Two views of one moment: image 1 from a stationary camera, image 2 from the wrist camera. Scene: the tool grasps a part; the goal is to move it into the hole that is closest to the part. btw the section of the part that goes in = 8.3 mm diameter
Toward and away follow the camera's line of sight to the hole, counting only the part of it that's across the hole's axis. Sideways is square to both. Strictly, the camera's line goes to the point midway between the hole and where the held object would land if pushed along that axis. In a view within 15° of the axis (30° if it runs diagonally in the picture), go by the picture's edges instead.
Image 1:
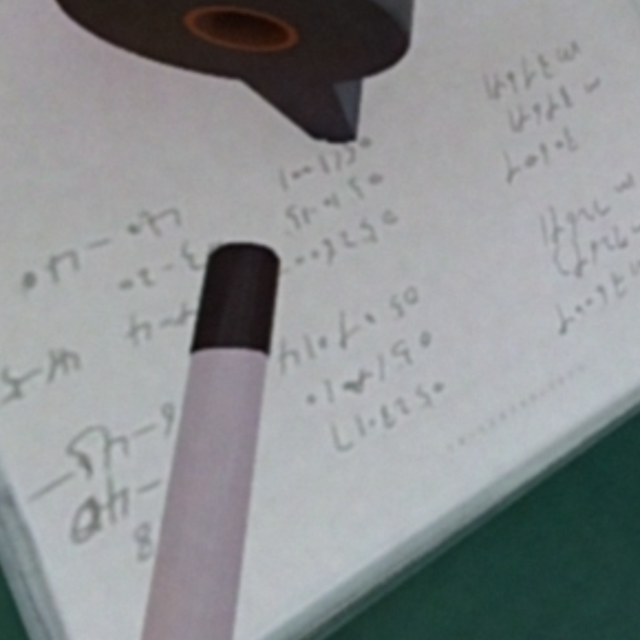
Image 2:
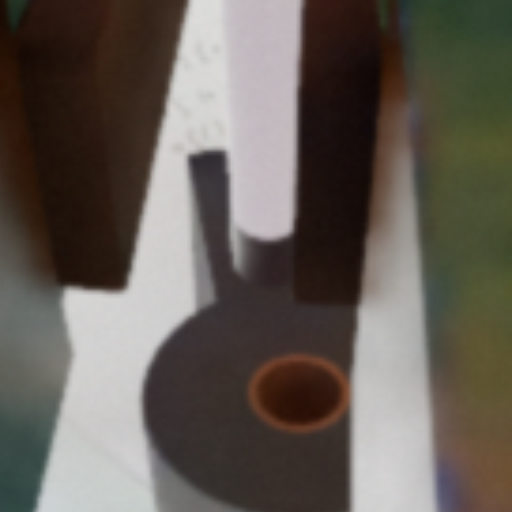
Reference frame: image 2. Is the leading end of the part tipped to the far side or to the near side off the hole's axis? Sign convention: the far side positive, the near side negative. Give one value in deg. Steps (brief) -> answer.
If it were straight, the part would be seen about 43° from end-on
It's seen about 30° from end-on
Its tail end leans 43 - 30 = 13° to the near side, so its leading end points to the far side
Answer: 13
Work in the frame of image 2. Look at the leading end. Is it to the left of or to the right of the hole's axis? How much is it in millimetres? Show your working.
Leading end at (268, 263), hole at (299, 392)
Gap along the axis ≈ 27.9 mm
Pushed straight in, it lands at (267, 393)
Its miss has a component of 32.2 px left
Scale that way ≈ 7.42 px/mm
Offset = 32.2 / 7.42 = 4.3 mm
Answer: 4.3 mm left
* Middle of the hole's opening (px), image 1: (242, 30)
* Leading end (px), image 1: (245, 251)
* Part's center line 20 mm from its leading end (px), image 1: (218, 436)
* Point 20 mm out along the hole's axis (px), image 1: (217, 183)
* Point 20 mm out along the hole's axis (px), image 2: (303, 302)
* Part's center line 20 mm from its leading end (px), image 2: (267, 169)
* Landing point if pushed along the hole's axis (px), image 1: (277, 34)
